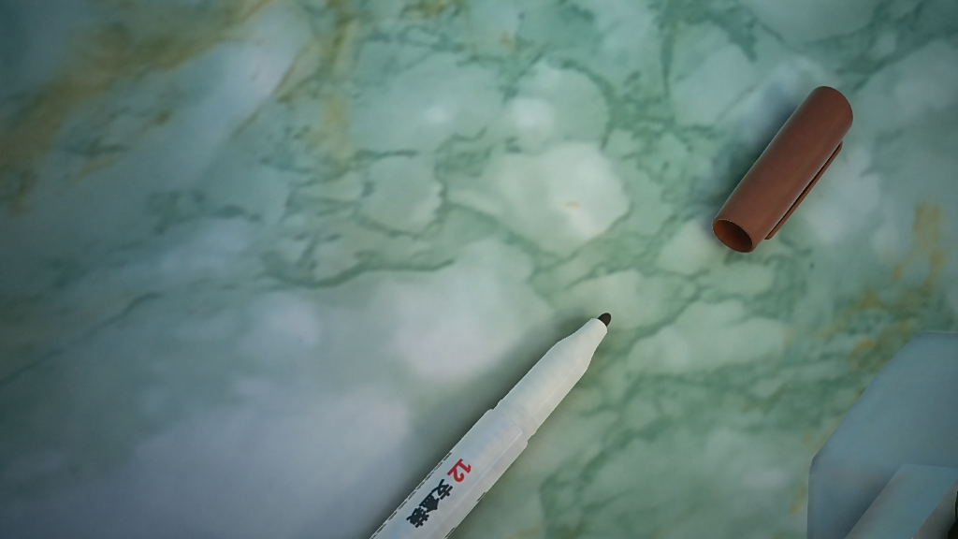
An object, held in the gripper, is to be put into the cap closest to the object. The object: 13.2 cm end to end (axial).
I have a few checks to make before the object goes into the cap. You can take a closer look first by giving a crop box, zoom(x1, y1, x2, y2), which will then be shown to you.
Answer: zoom(390, 120, 790, 520)
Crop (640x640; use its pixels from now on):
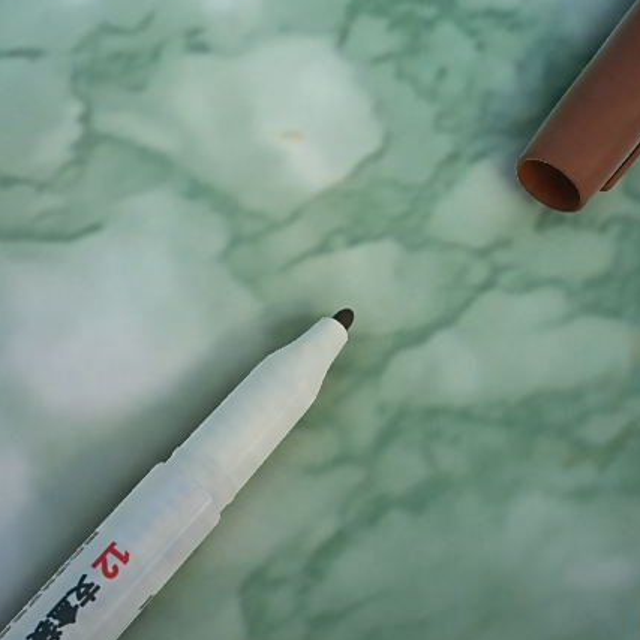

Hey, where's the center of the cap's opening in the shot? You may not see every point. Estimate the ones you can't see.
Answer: (549, 185)

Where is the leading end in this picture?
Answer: (351, 310)

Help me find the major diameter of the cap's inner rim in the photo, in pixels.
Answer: 72 px

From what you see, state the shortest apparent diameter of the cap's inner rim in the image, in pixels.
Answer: 36 px

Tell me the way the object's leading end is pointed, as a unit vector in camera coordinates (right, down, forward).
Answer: [0.64, -0.65, 0.41]

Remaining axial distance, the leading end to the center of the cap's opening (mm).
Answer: 31.8 mm

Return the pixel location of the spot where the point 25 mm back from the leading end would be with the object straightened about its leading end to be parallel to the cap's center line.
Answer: (232, 457)

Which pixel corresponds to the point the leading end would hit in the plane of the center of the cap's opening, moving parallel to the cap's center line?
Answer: (489, 139)

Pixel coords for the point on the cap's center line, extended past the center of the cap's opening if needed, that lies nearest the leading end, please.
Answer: (413, 360)

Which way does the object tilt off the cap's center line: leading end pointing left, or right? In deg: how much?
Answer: Right, 3 degrees

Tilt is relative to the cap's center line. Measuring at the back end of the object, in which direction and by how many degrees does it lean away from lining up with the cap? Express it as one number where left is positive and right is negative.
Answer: +3°

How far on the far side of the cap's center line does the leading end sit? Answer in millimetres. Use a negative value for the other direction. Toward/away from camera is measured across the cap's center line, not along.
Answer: -0.4

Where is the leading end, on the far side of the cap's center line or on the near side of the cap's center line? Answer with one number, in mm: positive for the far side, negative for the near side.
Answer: -0.4

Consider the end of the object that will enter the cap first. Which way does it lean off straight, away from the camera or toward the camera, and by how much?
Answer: Away from the camera, 4°

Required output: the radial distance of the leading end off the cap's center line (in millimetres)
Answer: 9.9 mm

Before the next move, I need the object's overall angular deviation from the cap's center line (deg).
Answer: 5 degrees
